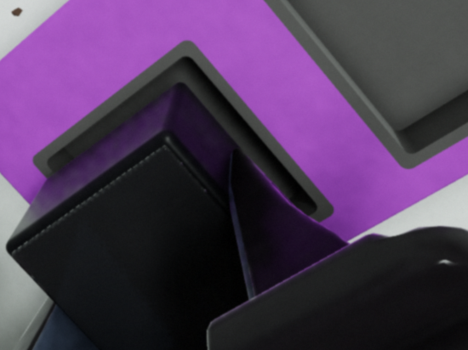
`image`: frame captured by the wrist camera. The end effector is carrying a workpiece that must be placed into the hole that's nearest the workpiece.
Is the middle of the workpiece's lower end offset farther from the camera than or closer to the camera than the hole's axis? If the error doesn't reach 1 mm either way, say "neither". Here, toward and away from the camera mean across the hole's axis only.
Farther
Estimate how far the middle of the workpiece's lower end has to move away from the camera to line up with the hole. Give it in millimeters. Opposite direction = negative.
-3.5
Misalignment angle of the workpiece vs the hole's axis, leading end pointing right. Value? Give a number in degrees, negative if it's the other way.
0
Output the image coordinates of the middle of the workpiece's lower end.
(172, 202)
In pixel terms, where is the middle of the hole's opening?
(177, 184)
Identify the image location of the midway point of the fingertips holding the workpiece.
(171, 216)
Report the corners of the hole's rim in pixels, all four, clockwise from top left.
(44, 161), (187, 53), (320, 208), (169, 298)
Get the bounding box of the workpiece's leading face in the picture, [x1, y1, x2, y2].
[44, 76, 309, 311]
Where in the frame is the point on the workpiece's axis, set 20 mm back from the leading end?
(162, 250)
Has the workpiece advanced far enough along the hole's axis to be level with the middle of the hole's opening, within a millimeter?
No
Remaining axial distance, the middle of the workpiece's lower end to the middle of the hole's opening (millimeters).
3.0 mm
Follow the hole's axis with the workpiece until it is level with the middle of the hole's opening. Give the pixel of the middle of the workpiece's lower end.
(174, 195)
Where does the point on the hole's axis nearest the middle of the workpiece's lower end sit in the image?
(176, 190)
